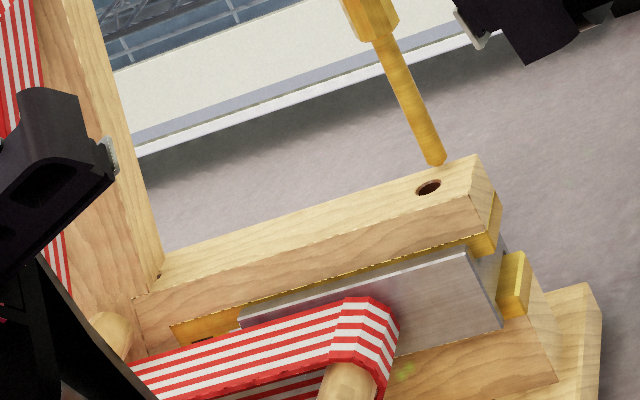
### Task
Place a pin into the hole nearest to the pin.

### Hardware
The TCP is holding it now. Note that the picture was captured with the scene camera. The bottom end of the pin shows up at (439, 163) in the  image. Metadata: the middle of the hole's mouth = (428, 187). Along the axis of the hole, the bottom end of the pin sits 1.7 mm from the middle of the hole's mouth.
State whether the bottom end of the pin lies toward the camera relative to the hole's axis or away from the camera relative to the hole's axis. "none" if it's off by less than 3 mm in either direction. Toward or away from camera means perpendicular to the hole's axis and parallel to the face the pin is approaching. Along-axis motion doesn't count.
away
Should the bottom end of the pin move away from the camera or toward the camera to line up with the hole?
toward
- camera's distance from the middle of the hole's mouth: 39.8 cm
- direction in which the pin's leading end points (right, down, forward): [0.41, 0.80, 0.45]
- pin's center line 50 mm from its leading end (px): (367, 5)
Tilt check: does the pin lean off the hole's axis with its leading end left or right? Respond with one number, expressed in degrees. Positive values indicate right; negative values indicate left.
-1.2
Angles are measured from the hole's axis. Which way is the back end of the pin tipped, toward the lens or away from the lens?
Toward the lens
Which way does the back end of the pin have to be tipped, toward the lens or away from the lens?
Away from the lens
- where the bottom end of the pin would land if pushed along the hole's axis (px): (441, 168)
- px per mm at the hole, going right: 3.7
